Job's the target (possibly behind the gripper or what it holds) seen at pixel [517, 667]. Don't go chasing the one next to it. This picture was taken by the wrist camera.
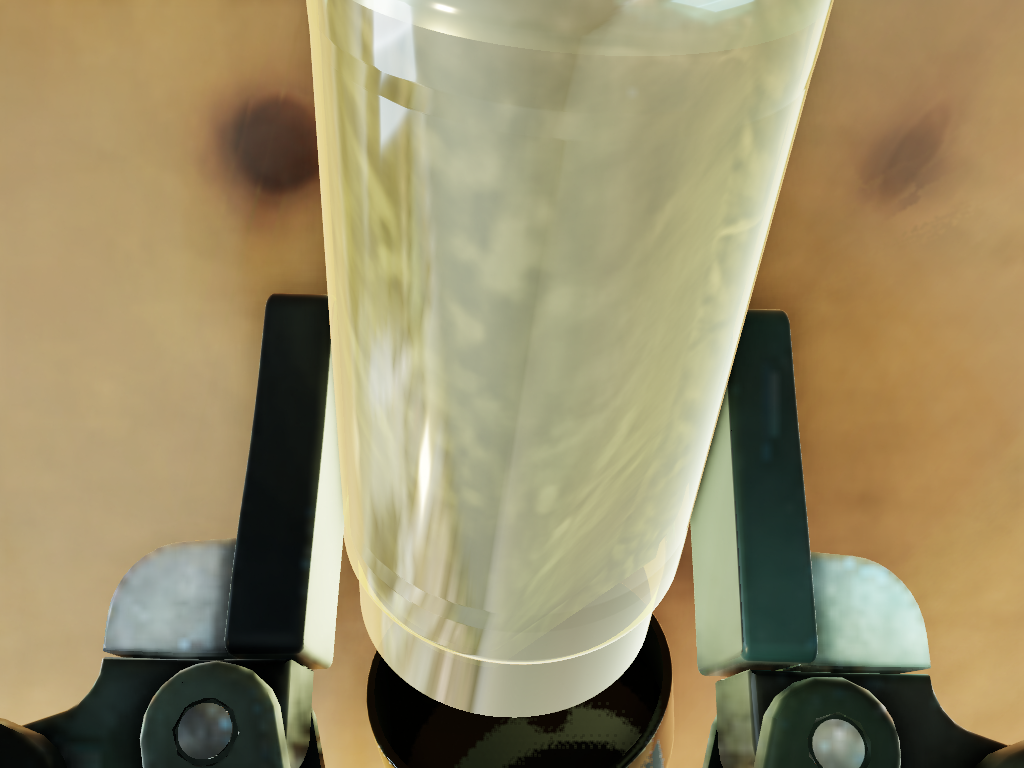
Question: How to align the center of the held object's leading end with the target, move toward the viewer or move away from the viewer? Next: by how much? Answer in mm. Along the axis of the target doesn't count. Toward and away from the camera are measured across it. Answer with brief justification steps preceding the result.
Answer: Leading end at (506, 585), target at (517, 667)
Gap along the axis ≈ 14.0 mm
Pushed straight in, it lands at (518, 652)
Its miss has a component of 13.7 px away from the viewer
Scale that way ≈ 5.54 px/mm
Offset = 13.7 / 5.54 = 2.5 mm
Final answer: Toward, 2.5 mm
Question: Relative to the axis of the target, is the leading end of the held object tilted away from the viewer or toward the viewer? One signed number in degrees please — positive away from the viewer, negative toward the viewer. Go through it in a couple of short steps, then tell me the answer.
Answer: If it were straight, the held object would be seen about 44° from end-on
It's seen about 38° from end-on
Its rear end leans 44 - 38 = 6° toward the viewer, so its leading end points away from the viewer
Final answer: 6
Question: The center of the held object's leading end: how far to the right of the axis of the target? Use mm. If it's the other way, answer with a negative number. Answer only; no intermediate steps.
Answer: 0.6
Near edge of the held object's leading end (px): (527, 716)
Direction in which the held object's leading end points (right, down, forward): [-0.07, 0.76, 0.64]
